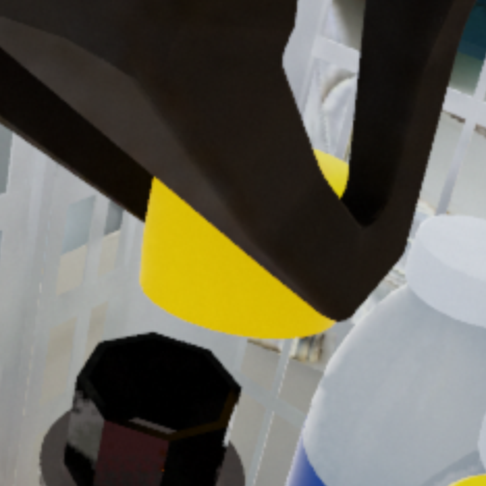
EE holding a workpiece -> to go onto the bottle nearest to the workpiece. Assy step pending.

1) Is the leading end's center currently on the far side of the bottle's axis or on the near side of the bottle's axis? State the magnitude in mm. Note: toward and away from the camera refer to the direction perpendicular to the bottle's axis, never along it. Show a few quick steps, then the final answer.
Leading end at (239, 291), bottle at (160, 382)
Gap along the axis ≈ 14.1 mm
Pushed straight on, it lands at (220, 373)
Its miss has a component of 22.5 px to the far side
Scale that way ≈ 4.42 px/mm
Offset = 22.5 / 4.42 = 5.1 mm
Answer: 5.1 mm to the far side

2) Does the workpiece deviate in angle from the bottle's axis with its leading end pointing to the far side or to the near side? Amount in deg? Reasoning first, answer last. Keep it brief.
If it were straight, the workpiece would be seen about 58° from end-on
It's seen about 67° from end-on
Its top leans 67 - 58 = 9° to the far side, so its leading end points to the near side
Answer: 9° to the near side

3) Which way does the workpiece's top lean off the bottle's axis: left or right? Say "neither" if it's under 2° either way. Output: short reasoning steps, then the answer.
Leading end at (239, 291)
10 mm back along its center line: (251, 223)
If it were straight, that would be at (254, 228)
The difference has a component of 3.6 px left
At about 7.56 px/mm, that's 3.6 / 7.56 = 0.5 mm
Its top leans asin(0.5 / 10) = 3° that way, so its leading end points right
Answer: Left

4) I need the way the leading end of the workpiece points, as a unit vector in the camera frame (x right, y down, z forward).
[-0.15, 0.95, 0.28]

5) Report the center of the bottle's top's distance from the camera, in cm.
14.1 cm

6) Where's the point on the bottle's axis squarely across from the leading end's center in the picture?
(177, 298)

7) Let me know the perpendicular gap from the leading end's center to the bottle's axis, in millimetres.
9.4
